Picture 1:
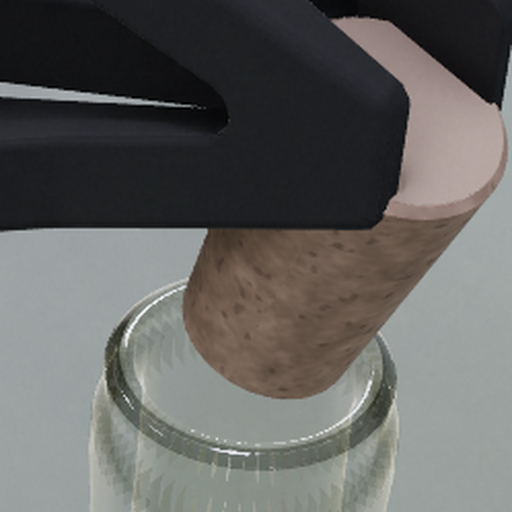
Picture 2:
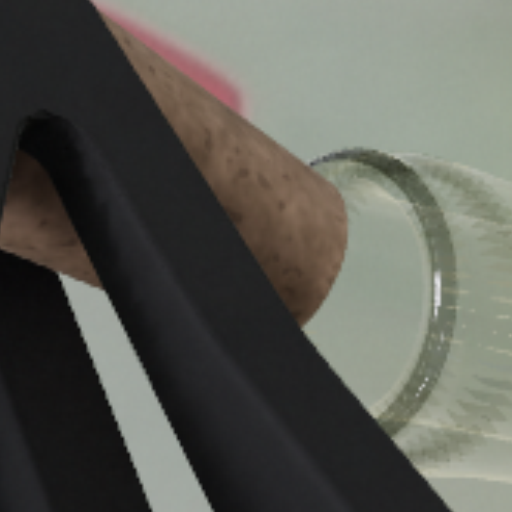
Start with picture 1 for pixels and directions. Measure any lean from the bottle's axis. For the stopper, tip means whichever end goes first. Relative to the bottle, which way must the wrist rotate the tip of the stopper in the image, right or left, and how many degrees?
Right, 17 degrees

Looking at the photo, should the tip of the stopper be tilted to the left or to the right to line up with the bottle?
To the right.

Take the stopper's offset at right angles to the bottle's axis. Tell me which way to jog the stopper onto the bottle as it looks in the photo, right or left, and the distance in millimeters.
Left, 0.8 millimeters

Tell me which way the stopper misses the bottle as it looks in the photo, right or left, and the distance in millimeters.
Right, 0.8 millimeters

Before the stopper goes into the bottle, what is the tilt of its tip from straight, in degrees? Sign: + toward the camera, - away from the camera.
-9°

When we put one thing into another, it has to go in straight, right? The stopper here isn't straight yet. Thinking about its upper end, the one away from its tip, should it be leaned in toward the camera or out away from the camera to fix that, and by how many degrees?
Out away from the camera, 9 degrees.

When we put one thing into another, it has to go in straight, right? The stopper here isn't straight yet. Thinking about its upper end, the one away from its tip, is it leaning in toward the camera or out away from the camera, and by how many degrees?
In toward the camera, 9 degrees.

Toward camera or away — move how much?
1.6 mm away from the camera.
